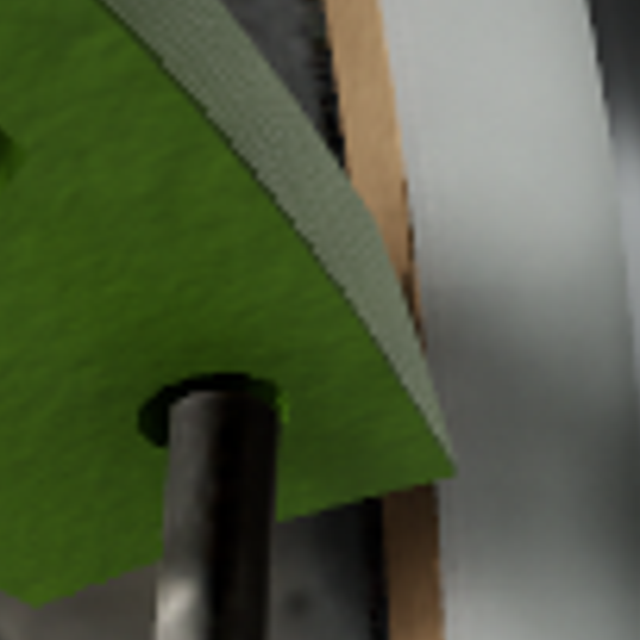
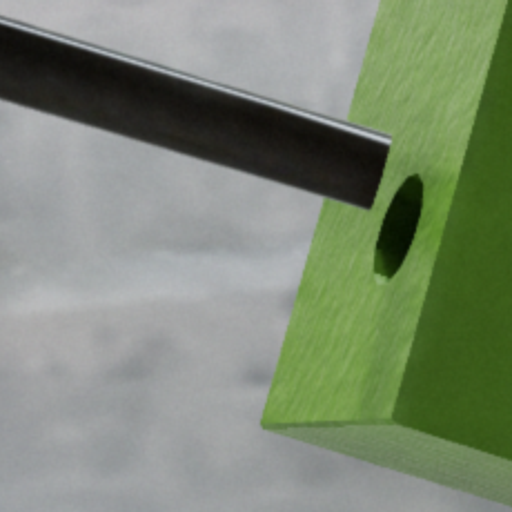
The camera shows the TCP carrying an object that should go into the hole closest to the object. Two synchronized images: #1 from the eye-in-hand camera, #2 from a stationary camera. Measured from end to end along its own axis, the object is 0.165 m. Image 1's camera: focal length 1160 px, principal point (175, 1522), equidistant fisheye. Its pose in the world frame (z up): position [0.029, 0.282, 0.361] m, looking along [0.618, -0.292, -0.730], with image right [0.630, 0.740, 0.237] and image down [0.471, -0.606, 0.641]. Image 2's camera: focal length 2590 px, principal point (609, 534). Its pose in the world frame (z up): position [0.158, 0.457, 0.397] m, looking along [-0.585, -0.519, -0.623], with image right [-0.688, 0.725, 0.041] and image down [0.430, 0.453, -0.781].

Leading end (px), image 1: (225, 416)
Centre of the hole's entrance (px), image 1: (213, 414)
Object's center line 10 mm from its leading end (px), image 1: (217, 537)
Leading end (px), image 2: (380, 173)
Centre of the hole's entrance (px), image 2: (397, 229)
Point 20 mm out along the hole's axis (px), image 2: (182, 153)
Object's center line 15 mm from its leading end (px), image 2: (211, 121)
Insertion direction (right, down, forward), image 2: [0.88, 0.27, 0.40]
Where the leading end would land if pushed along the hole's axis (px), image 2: (417, 186)
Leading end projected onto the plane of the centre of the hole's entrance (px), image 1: (216, 380)
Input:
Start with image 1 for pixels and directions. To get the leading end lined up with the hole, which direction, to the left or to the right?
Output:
Left
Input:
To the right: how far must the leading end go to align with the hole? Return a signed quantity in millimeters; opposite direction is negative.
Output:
-1
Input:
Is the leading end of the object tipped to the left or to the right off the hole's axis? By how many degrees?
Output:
12° right
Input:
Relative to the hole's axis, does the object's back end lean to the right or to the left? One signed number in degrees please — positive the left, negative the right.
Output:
+12
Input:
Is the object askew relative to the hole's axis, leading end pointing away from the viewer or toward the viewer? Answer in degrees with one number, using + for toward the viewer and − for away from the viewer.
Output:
+5
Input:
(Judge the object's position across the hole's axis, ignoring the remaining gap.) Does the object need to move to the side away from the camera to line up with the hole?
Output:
Yes
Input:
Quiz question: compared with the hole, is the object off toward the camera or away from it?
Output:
Toward it
